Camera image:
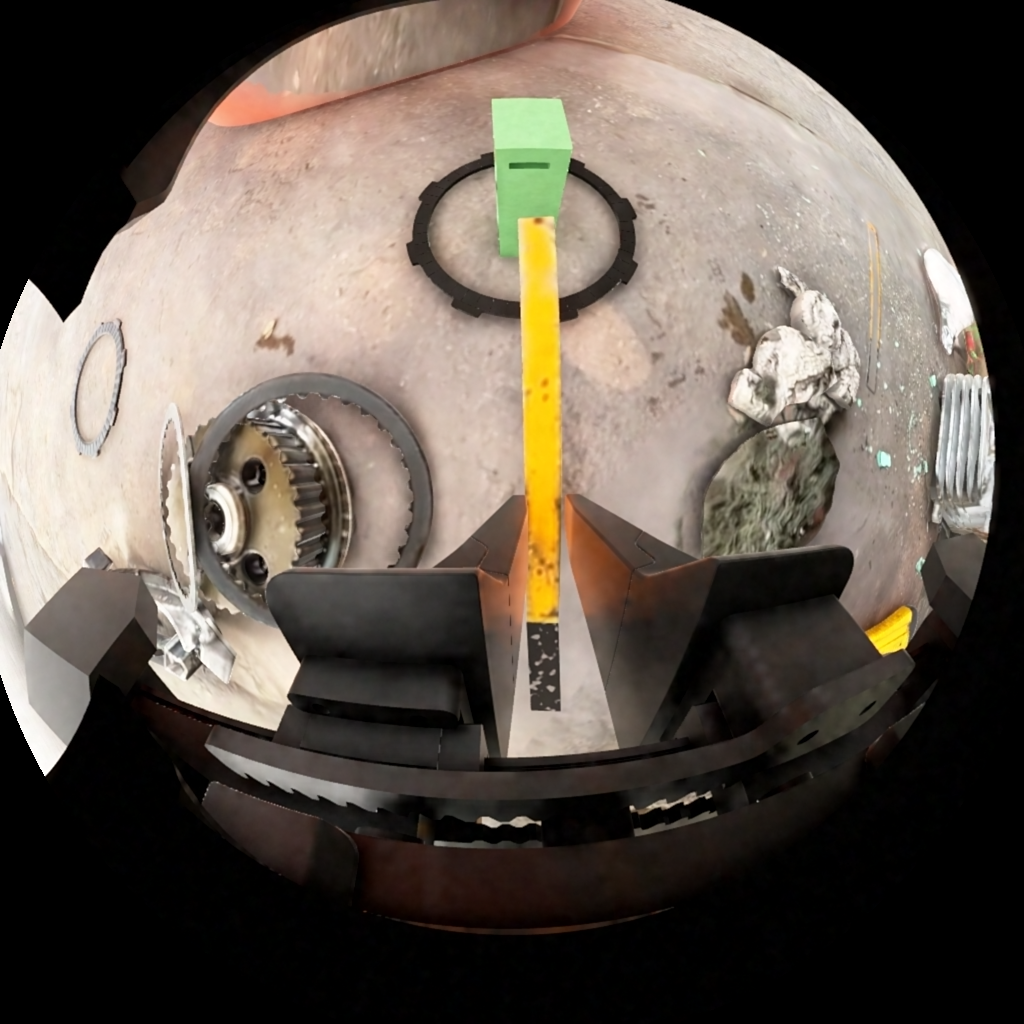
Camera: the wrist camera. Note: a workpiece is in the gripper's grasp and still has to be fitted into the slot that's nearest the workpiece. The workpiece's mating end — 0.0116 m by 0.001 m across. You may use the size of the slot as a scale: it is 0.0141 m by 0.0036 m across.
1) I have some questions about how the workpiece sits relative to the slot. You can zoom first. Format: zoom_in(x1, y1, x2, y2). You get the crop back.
zoom_in(410, 110, 620, 320)
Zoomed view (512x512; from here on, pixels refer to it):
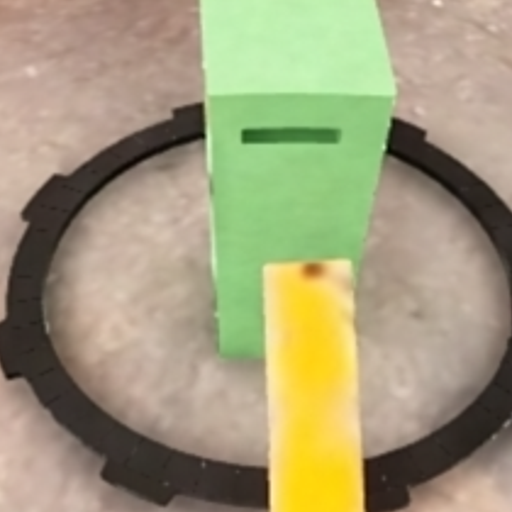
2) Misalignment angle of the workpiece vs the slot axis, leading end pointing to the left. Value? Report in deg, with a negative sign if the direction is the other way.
-2.2
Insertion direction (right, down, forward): [-0.06, -0.99, -0.13]
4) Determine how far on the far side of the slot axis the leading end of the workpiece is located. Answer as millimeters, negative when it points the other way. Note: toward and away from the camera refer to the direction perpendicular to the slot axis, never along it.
2.4
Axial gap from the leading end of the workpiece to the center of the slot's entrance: 24.2 mm
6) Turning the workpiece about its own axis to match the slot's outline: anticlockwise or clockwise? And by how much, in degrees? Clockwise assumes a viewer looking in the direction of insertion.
Clockwise, 8.6°
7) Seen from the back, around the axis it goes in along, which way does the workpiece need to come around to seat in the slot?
Clockwise
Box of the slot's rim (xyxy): [240, 128, 342, 144]
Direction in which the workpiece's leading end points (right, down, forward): [-0.03, -0.97, -0.22]
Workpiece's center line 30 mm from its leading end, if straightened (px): (325, 448)
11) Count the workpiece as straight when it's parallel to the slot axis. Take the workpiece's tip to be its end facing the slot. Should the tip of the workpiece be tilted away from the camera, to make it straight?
Yes
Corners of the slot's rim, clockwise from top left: (240, 128), (342, 128), (340, 143), (240, 144)
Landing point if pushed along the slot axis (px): (293, 146)
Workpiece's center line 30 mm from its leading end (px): (317, 456)
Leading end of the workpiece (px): (307, 262)
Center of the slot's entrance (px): (291, 135)
